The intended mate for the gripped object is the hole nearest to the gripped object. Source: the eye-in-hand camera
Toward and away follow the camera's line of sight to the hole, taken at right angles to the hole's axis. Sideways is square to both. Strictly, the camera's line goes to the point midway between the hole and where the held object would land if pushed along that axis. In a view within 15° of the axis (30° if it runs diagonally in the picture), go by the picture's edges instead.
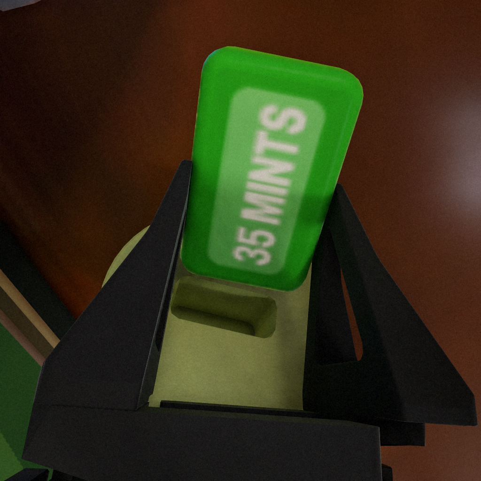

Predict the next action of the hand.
Tilt the gripped object's tail end 15° to the right and 23° nearer to the camera, pivoting on its leading end. Twist it 3° anticlockwise, as seen from its tail end. Shift the gripped object 1.5 mm to the right. Then guide it straight in.
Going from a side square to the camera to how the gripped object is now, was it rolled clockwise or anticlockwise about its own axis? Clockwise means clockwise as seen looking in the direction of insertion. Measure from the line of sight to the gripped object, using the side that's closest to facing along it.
anticlockwise
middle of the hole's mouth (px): (225, 306)
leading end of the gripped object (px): (240, 273)
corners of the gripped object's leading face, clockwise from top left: (192, 252), (292, 272), (293, 297), (184, 275)
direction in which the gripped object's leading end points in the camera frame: [-0.18, 0.86, 0.49]
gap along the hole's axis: 33.4 mm
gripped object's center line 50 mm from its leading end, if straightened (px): (284, 197)
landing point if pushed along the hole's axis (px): (222, 305)
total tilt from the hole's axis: 27°
